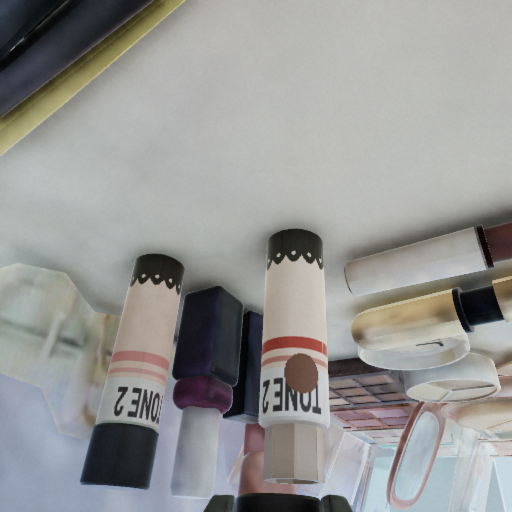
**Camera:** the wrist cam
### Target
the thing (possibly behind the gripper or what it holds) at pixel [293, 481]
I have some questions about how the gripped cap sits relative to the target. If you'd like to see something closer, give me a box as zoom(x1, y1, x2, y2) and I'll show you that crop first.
zoom(200, 342, 370, 512)
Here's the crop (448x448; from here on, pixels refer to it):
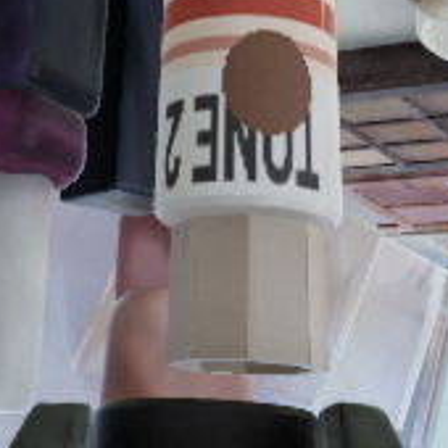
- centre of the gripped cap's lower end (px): [207, 410]
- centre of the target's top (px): [247, 368]
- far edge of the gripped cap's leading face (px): [209, 420]
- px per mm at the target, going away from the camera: 1.0
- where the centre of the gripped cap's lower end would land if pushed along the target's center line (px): [208, 358]

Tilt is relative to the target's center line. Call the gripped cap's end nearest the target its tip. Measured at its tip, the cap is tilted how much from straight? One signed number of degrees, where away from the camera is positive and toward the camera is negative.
+1.8°

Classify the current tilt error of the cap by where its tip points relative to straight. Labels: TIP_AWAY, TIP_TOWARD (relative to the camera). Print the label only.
TIP_AWAY

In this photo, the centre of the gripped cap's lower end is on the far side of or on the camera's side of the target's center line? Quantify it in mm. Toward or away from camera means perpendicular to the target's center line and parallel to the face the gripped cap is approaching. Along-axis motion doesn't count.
Hard to tell from this view: somewhere between 11.0 mm to the camera's side and 0.0 mm. I'd look again from closer, or from another side.
